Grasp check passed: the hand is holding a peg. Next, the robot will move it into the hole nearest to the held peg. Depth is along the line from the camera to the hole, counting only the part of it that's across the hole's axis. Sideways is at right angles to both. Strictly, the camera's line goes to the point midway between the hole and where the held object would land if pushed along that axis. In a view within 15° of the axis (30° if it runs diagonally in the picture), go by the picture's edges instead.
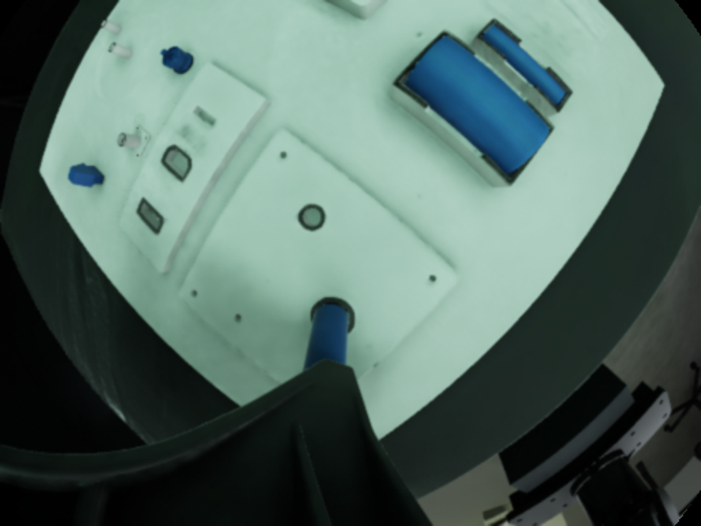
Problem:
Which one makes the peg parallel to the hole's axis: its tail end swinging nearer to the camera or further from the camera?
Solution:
nearer

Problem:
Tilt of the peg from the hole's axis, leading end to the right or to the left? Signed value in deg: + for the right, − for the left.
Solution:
-9

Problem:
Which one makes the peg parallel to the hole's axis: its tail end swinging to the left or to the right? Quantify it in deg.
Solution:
left, 9°

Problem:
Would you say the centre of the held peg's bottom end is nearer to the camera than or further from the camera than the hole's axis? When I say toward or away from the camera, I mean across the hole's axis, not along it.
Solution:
nearer
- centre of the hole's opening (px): (333,318)
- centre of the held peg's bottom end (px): (331,317)
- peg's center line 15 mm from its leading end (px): (328,338)
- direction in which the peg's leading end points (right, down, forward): [0.02, -0.46, 0.89]
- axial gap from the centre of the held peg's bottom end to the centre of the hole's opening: 8.0 mm
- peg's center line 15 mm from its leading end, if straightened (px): (325,331)
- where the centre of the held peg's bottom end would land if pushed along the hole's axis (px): (333,310)
